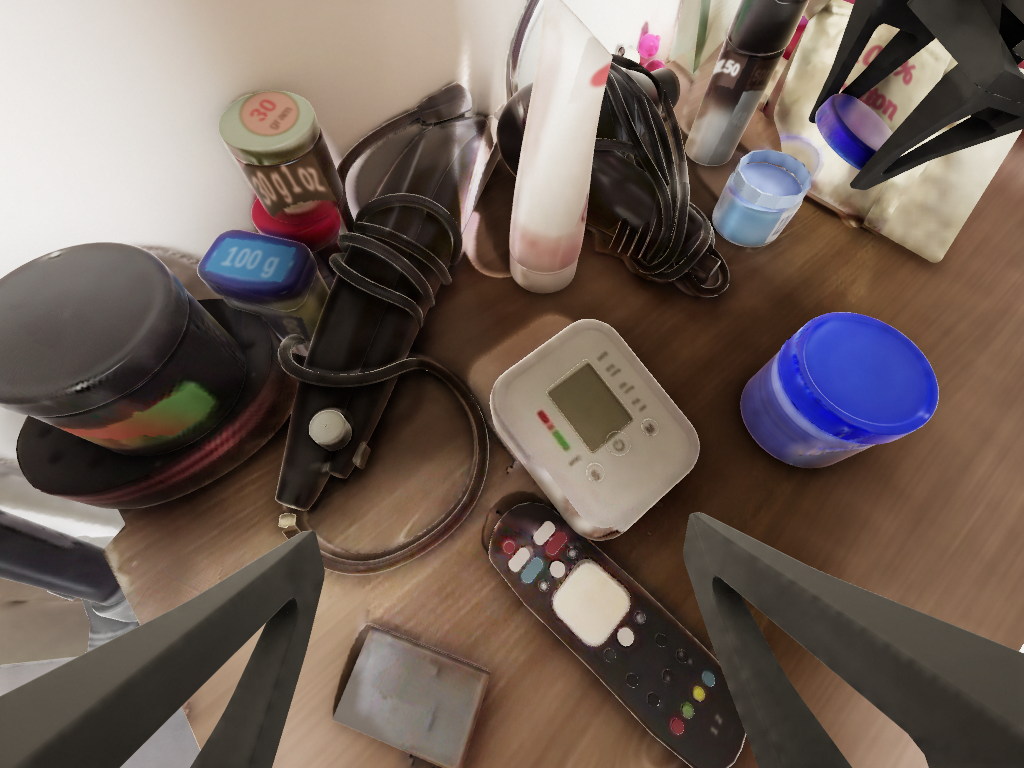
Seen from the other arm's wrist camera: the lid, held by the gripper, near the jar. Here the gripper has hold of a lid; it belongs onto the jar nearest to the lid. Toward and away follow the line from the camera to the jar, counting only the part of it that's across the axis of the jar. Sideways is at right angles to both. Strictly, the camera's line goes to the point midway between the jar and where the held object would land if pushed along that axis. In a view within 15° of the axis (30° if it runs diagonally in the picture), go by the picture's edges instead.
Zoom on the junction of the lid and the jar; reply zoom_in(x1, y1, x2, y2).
zoom_in(700, 30, 950, 280)
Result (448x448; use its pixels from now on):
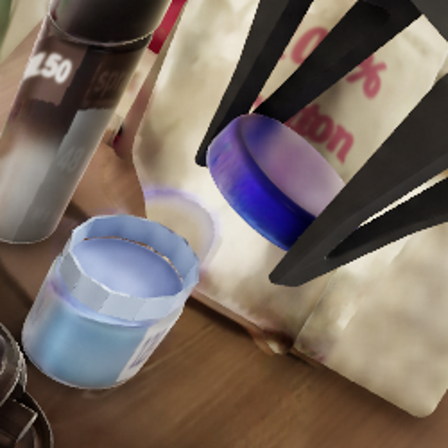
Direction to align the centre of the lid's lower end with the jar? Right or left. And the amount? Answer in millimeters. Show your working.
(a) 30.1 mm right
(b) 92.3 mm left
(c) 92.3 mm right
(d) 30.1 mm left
Leading end at (265, 202), jar at (134, 255)
Gap along the axis ≈ 34.8 mm
Pushed straight on, it lands at (208, 281)
Its miss has a component of 77.0 px right
Scale that way ≈ 2.56 px/mm
Offset = 77.0 / 2.56 = 30.1 mm
Final answer: d
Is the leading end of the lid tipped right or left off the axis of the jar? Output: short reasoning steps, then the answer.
Leading end at (265, 202)
10 mm back along its center line: (292, 178)
If it were straight, that would be at (283, 176)
The difference has a component of 8.2 px right
At about 3.0 px/mm, that's 8.2 / 3.0 = 2.7 mm
Its back end leans asin(2.7 / 10) = 16° that way, so its leading end points left
Final answer: left
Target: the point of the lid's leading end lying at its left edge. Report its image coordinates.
(205, 151)
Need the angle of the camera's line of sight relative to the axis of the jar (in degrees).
57
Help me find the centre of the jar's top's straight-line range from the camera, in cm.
42.2 cm
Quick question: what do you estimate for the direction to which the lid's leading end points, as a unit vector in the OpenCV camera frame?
[-0.33, 0.41, 0.85]
